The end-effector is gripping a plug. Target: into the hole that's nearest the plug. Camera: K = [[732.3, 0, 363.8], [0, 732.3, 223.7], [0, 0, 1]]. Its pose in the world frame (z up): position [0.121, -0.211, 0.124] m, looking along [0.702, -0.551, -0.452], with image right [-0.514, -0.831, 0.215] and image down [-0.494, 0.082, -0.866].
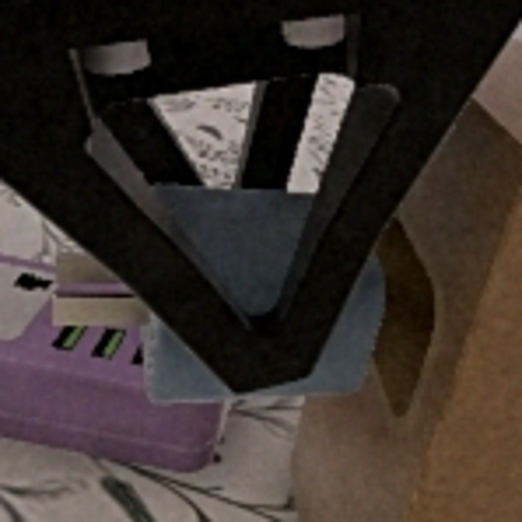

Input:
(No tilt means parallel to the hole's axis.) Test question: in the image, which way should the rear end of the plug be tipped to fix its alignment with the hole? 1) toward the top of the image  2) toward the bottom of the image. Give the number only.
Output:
1

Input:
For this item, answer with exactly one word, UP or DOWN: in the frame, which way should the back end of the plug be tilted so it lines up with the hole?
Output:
UP

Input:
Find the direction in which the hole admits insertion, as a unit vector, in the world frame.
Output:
[-0.33, -0.95, 0.00]

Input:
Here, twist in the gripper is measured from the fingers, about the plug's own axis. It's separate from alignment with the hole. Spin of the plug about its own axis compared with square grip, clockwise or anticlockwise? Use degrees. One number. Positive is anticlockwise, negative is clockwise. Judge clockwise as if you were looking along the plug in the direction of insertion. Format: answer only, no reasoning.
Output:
0

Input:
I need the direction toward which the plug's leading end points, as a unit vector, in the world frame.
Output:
[-0.23, -0.97, 0.00]

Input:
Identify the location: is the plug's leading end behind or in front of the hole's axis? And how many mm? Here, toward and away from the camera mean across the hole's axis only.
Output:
6.3 mm behind

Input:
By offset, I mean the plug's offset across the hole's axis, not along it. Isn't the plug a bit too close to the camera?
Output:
No

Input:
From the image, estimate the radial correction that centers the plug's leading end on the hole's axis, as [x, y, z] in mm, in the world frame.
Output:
[-6.6, 2.3, 1.0]

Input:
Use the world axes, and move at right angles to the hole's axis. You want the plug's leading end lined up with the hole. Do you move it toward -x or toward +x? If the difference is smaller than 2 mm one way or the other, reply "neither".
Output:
-x

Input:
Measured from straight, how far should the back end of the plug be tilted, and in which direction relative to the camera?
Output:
5°, away from the camera

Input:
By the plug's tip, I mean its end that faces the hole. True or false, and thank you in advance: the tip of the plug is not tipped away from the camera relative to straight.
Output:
False

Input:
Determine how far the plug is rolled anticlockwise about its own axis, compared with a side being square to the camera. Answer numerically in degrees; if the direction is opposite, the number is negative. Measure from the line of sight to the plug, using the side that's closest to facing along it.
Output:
-35

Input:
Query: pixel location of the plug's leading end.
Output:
(347, 288)

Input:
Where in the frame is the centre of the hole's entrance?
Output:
(392, 307)

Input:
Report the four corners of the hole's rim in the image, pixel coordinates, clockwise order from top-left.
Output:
(385, 194), (443, 302), (400, 436), (356, 310)

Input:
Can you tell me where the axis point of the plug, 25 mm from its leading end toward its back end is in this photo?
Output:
(224, 288)

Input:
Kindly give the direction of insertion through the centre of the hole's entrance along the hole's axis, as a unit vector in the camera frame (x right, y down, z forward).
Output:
[0.95, 0.08, 0.29]

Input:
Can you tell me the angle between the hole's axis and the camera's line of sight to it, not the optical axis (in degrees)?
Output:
70

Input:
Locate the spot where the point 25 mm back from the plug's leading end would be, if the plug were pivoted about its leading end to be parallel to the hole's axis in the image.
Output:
(223, 281)

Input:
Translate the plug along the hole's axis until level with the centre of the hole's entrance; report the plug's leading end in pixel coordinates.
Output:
(383, 291)
